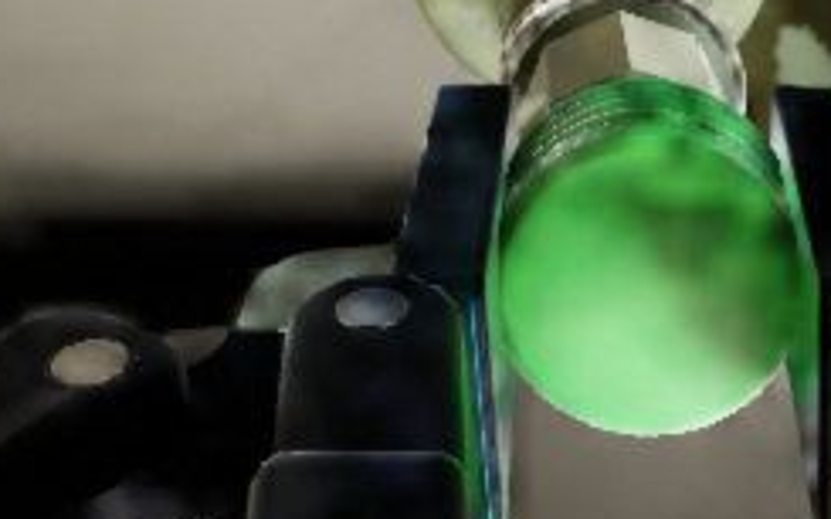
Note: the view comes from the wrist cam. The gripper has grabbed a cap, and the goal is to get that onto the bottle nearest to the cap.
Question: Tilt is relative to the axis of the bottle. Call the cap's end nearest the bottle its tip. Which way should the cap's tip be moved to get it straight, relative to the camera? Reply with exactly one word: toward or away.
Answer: toward
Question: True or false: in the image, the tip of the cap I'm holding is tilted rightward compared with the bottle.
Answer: True
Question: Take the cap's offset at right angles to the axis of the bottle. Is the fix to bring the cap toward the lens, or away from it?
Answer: Toward the lens, 0.6 mm.
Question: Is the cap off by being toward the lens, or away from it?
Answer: Away from the lens, 0.6 mm.
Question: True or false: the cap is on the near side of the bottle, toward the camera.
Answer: False
